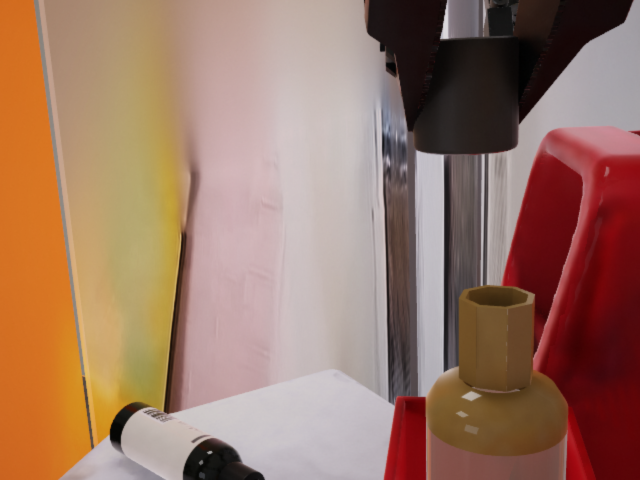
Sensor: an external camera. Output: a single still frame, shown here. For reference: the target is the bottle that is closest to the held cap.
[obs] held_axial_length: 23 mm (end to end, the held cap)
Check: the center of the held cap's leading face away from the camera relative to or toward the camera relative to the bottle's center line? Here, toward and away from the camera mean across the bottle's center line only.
Toward

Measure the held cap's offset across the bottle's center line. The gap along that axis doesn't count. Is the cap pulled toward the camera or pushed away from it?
pulled

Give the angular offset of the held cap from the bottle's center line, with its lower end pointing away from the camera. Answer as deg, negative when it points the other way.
0
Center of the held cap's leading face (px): (465, 149)
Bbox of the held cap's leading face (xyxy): [413, 142, 518, 156]
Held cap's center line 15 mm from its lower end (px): (465, 77)
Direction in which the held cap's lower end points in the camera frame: [0.05, 0.97, 0.24]
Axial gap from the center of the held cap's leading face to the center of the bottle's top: 34.7 mm
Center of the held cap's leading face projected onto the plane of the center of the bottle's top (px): (465, 302)
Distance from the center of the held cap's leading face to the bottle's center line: 8.7 mm
